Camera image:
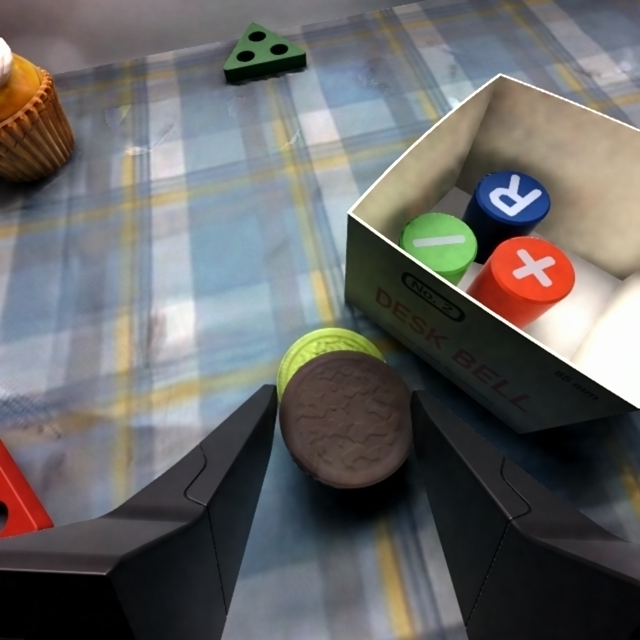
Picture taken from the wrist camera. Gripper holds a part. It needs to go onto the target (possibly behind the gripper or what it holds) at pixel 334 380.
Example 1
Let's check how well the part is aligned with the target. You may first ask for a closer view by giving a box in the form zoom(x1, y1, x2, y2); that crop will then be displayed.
zoom(150, 240, 500, 590)
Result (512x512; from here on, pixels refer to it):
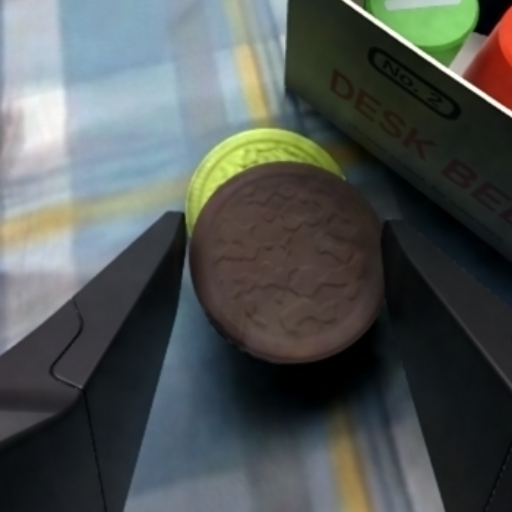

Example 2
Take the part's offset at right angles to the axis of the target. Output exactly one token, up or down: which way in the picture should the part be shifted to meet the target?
up

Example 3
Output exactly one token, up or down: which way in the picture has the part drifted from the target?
down

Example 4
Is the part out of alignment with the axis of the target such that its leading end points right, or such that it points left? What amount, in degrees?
Left, 2 deg

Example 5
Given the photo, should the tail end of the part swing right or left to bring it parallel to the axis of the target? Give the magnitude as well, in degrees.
Left, 2 deg

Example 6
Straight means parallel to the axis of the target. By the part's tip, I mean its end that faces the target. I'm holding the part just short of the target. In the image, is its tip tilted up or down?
Down

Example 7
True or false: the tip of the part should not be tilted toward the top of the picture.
False
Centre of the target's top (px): (269, 205)
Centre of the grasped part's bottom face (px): (287, 258)
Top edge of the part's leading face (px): (284, 170)
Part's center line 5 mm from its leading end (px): (288, 252)
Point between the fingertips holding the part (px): (278, 234)
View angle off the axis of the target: 14 deg

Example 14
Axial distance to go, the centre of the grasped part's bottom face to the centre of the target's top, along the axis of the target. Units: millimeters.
Unclear from nearly end-on: about 2 to 16 mm. A side view would help.
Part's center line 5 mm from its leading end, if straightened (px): (288, 255)
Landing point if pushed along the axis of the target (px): (286, 264)
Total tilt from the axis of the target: 7 deg
